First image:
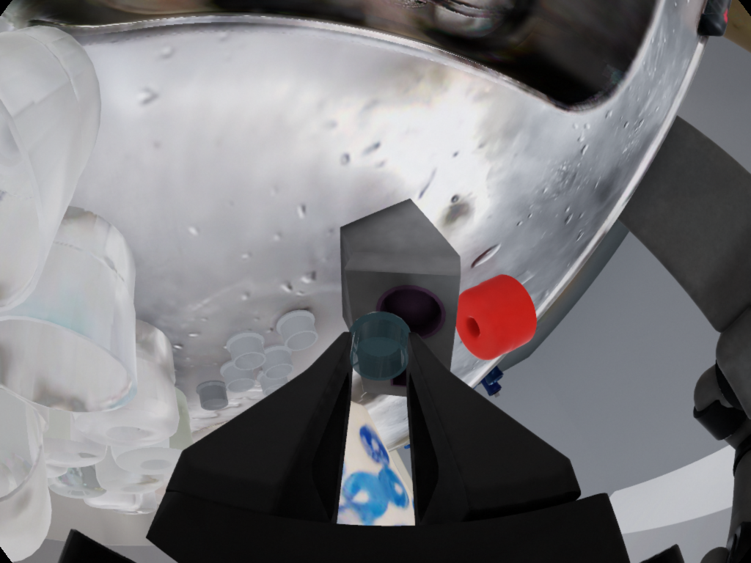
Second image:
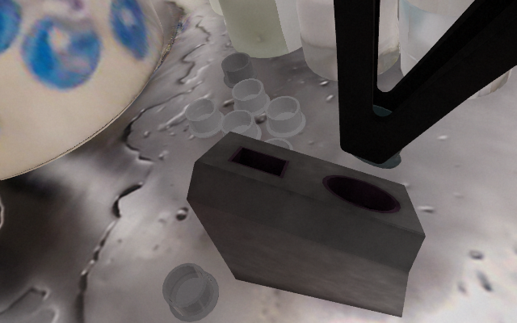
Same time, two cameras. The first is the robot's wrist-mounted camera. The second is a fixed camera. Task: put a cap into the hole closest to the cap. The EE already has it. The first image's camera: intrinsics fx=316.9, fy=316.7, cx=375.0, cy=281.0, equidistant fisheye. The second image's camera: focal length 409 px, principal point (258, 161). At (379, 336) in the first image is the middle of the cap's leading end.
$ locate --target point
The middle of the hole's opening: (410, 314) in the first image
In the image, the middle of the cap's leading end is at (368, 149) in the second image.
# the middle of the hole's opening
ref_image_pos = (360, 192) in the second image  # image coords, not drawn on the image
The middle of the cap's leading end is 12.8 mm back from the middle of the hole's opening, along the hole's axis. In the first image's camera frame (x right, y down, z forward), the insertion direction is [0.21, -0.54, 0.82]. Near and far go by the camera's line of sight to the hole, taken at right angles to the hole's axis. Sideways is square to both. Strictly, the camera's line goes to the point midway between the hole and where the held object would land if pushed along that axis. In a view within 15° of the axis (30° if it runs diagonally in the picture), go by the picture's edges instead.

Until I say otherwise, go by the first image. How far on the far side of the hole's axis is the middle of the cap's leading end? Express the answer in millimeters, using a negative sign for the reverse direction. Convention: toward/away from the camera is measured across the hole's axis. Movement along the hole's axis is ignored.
+3.1
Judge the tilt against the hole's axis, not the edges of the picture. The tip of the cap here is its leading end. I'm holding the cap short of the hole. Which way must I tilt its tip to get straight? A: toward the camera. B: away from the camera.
A
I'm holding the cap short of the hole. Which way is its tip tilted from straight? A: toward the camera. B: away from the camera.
B
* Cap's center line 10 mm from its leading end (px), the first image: (379, 354)
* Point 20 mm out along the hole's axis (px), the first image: (403, 351)
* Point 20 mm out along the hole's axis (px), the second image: (381, 138)
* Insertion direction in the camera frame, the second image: [-0.25, 0.91, 0.33]
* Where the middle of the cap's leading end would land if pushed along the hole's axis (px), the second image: (356, 182)
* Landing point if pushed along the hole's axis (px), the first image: (386, 314)
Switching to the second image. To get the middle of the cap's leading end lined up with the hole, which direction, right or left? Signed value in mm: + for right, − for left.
+2.6
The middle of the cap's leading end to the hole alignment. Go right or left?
Right
